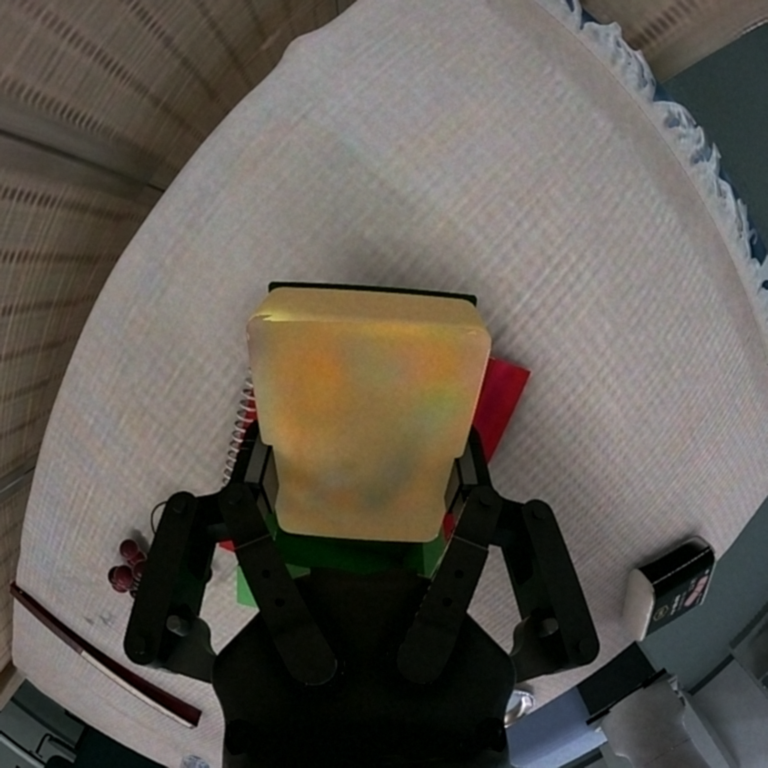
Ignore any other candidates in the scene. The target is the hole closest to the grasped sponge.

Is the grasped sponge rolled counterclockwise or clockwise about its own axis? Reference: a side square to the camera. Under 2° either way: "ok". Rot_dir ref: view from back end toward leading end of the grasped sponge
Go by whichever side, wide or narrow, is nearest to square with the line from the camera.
ok

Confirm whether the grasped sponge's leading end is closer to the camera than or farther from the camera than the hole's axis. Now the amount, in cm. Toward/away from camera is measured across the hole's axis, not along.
1.06 cm farther

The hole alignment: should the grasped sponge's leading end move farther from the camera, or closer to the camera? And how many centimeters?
1.06 cm closer

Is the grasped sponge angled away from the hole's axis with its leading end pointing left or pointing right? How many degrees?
13.3° right

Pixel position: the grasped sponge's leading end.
(359, 514)

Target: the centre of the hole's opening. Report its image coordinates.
(352, 546)

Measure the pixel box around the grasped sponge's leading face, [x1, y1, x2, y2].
[284, 486, 432, 543]

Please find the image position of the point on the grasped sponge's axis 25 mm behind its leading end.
(360, 481)

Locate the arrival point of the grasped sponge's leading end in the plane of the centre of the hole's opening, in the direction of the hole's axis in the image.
(352, 528)
